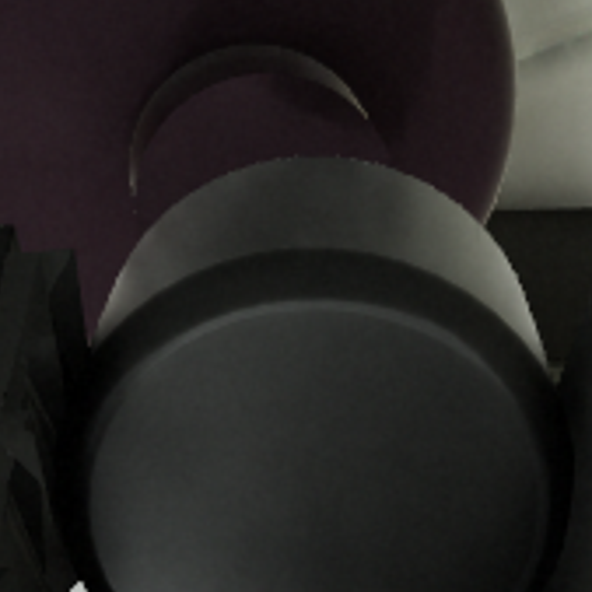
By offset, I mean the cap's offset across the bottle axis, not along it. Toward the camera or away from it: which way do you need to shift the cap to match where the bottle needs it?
Toward

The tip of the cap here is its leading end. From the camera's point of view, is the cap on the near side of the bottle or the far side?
The far side.

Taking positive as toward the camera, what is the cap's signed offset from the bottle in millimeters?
-1.5 mm

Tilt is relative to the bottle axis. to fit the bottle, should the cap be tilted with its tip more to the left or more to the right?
left

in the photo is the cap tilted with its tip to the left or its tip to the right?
right

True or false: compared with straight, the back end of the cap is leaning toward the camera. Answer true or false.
true

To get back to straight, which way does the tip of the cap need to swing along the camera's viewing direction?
Toward the camera
